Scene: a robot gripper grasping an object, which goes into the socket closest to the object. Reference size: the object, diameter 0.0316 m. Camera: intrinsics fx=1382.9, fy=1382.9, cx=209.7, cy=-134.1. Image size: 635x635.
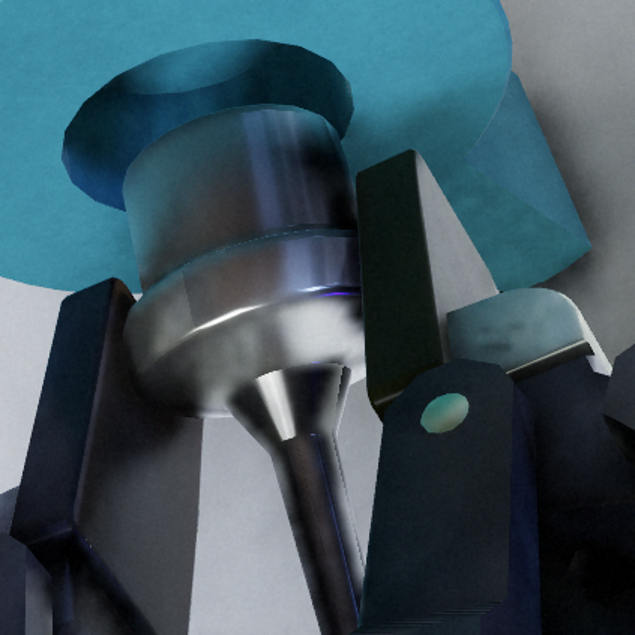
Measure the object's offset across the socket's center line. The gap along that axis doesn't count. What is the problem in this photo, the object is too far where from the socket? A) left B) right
B
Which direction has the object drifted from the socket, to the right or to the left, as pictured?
It has drifted to the right.
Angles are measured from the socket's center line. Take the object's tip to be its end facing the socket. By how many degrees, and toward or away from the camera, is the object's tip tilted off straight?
6 degrees, toward the camera.
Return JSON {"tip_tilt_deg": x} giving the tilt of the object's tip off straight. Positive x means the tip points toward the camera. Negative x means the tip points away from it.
{"tip_tilt_deg": 6}
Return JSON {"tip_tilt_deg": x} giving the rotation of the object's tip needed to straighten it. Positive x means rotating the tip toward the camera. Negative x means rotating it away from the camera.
{"tip_tilt_deg": -6}
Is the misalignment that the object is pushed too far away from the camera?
Yes
